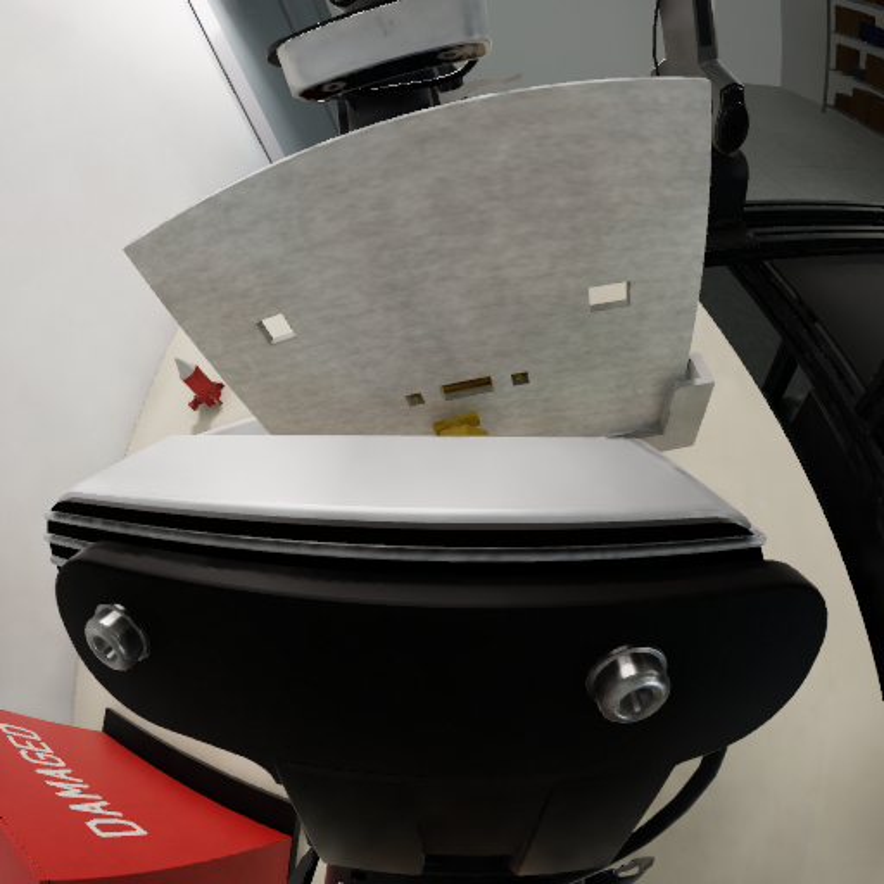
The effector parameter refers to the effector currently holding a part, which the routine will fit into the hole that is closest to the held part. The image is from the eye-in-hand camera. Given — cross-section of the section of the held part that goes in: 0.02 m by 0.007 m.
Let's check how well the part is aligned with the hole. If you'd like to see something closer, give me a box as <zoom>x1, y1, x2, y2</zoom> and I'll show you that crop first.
<zoom>370, 320, 550, 500</zoom>
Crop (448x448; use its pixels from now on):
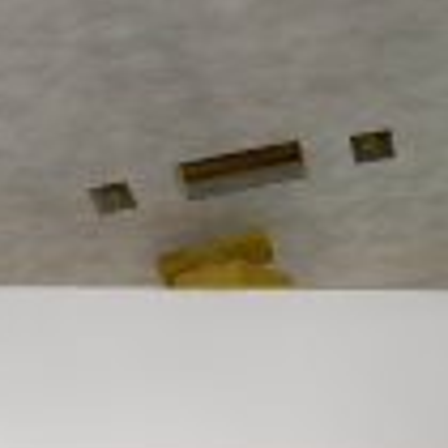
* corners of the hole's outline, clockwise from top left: [173, 167], [297, 142], [306, 177], [186, 201]
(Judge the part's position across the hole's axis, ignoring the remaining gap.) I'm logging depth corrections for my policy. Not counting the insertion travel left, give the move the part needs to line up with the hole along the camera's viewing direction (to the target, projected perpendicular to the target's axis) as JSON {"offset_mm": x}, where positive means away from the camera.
{"offset_mm": -11}
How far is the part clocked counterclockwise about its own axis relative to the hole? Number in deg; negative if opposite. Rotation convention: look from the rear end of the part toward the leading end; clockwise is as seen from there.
1
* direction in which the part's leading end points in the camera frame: [-0.12, -0.79, 0.60]
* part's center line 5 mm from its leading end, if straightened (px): [214, 271]
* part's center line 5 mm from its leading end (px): [217, 270]
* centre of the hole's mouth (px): [240, 172]
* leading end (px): [213, 248]
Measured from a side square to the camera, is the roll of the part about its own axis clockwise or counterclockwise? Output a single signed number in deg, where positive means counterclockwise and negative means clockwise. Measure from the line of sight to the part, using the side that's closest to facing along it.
8
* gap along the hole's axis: 8 mm
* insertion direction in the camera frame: [-0.02, -0.80, 0.60]
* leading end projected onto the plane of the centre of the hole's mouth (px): [211, 216]
